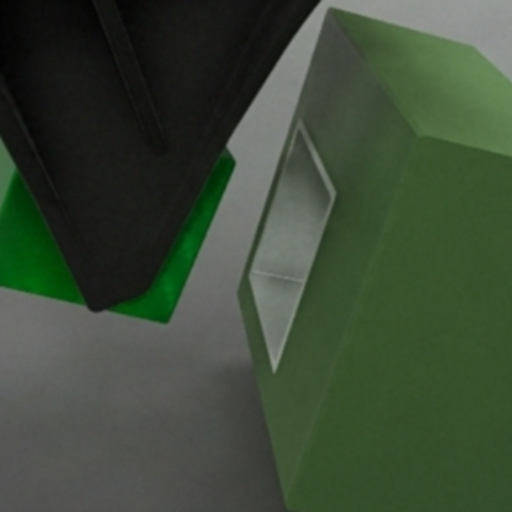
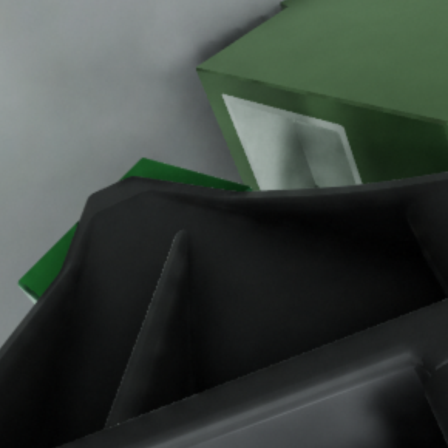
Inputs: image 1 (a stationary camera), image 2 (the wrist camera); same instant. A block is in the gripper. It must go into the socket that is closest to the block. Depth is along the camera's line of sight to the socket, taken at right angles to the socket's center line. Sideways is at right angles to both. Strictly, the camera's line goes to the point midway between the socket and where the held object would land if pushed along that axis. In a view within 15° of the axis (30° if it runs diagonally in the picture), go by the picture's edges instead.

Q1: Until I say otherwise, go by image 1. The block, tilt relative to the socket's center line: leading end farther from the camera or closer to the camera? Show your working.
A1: If it were straight, the block would be seen about 81° from end-on
It's seen about 72° from end-on
Its rear end leans 81 - 72 = 9° closer to the camera, so its leading end points farther from the camera
=> farther

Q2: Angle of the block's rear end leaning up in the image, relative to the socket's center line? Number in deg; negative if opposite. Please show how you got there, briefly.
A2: Leading end at (183, 205)
30 mm back along its center line: (46, 167)
If it were straight, that would be at (41, 175)
The difference has a component of 8.7 px up in the image
At about 4.92 px/mm, that's 8.7 / 4.92 = 1.8 mm
Its rear end leans asin(1.8 / 30) = 3° that way, so its leading end points down in the image
=> +3

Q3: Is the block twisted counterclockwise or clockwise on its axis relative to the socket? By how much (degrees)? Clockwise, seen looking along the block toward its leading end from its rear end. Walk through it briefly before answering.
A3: Across its leading end, its midline runs from (152, 281) to (216, 127)
Matched to the socket, that would run from (151, 279) to (216, 128)
So it's rolled about 2° counterclockwise
=> counterclockwise, 2°

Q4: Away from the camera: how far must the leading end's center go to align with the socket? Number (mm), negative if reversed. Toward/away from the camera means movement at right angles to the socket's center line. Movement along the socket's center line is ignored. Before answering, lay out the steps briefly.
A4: Image 1: leading end at (183, 205), socket at (287, 239)
Image 2: leading end at (231, 231), socket at (302, 182)
Let g be the gap along the axis, d the offset away from image 1's camera, and s the offset downward in image 1
s ≈ -2.4 mm
In image 1 it looks 23.2 mm out along the axis: 0.97 g + 0.26 d = 23.2
In image 2 it looks -1.8 mm across the axis (down is positive): -0.96 d - 0.29 s = -1.8
Solving: g = 23.2 mm, d = 2.6 mm
=> -2.6

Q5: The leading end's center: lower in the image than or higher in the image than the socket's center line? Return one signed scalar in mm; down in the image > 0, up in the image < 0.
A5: -2.4

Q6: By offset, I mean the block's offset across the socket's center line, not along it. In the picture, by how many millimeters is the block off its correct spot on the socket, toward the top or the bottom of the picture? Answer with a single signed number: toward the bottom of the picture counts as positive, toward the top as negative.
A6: -2.4 mm
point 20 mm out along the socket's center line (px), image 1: (198, 220)
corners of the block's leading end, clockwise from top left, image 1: (196, 96), (238, 162), (168, 326), (137, 241)
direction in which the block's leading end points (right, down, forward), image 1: [0.87, 0.26, 0.43]
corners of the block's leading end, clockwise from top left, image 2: (142, 155), (251, 184), (330, 317), (216, 265)
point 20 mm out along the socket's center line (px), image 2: (243, 232)
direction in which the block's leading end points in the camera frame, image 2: [0.65, -0.61, 0.45]
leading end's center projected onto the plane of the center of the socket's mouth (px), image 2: (301, 173)
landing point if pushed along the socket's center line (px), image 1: (286, 227)

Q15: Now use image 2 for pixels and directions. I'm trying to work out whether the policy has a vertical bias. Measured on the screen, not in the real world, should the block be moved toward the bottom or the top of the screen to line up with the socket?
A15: Bottom

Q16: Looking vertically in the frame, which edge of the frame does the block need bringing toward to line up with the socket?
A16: The bottom edge
